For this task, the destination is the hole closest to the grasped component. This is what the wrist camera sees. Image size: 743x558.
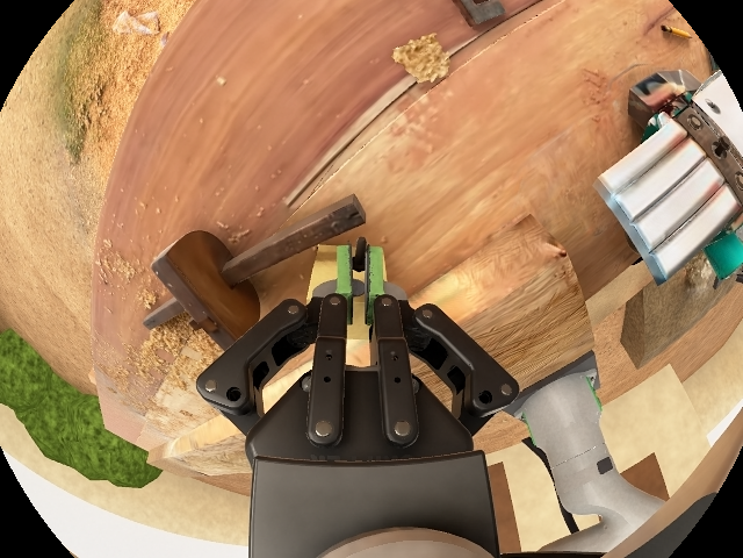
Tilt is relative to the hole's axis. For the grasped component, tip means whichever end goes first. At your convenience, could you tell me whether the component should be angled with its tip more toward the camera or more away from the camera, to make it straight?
Toward

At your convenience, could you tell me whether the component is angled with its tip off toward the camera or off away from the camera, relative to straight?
Away

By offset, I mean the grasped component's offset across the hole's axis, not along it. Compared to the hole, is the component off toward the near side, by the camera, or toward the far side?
Toward the near side, 4.3 mm.

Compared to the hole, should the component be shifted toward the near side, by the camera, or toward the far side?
Toward the far side, 4.3 mm.
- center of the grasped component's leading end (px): (358, 267)
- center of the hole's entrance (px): (352, 287)
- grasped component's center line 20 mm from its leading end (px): (361, 242)
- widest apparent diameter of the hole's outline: 25 px
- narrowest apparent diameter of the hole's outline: 17 px
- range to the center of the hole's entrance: 18.2 cm
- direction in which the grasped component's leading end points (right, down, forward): [-0.11, 0.66, 0.75]
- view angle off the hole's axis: 49°
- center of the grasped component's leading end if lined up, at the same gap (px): (354, 262)
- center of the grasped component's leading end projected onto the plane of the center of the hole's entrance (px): (356, 292)
